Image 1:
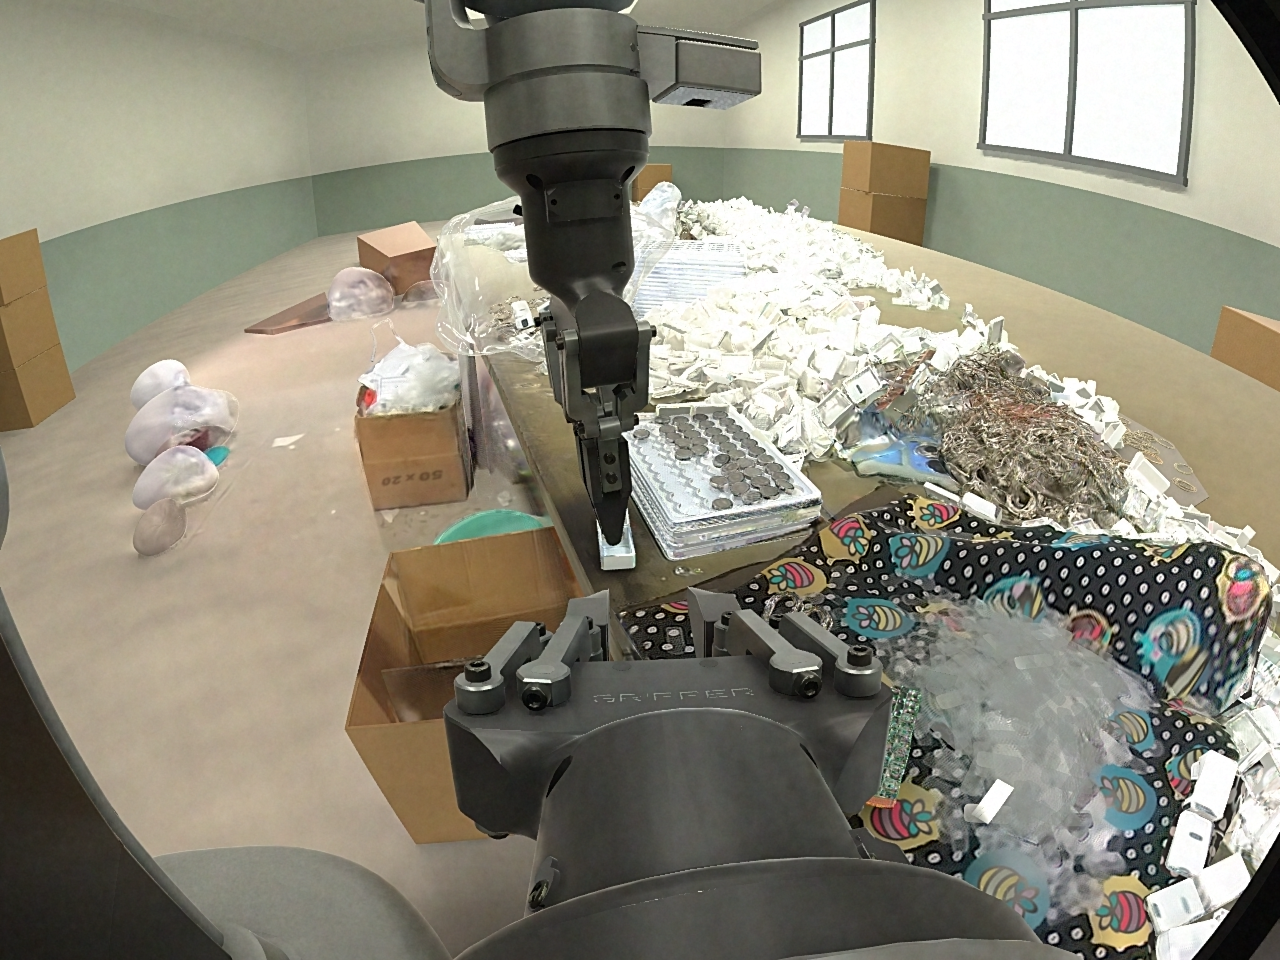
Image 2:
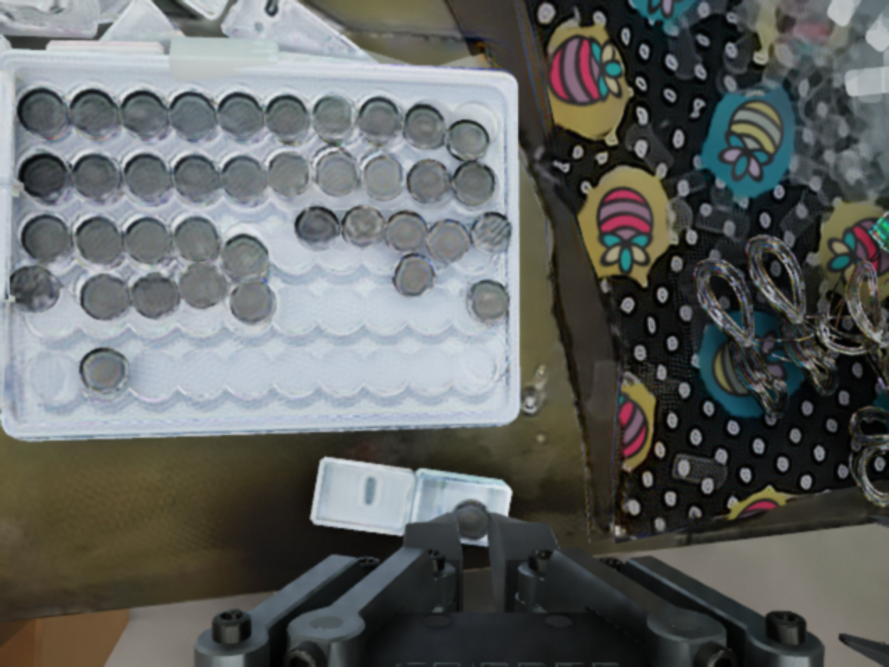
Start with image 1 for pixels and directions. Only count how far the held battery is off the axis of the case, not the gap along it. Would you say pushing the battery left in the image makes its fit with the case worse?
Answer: Yes
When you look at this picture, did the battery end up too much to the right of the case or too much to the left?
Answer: left
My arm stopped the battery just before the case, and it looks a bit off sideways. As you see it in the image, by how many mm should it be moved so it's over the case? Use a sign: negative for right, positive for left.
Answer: -1 mm
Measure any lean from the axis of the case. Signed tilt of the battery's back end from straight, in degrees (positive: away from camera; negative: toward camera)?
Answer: +7°
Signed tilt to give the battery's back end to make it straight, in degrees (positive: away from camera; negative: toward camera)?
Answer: -7°
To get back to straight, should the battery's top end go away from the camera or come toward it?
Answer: Toward
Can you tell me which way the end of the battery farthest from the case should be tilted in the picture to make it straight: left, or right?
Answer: Right
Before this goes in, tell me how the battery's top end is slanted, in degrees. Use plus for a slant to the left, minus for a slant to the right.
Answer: +6°
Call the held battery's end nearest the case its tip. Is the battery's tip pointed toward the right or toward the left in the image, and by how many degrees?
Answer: Toward the right, 6°
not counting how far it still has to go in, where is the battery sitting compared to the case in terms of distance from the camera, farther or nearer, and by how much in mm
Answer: nearer, 2 mm
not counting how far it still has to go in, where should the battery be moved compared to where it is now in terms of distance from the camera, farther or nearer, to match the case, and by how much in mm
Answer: farther, 2 mm
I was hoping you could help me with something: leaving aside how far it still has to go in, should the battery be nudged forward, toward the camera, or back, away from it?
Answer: back
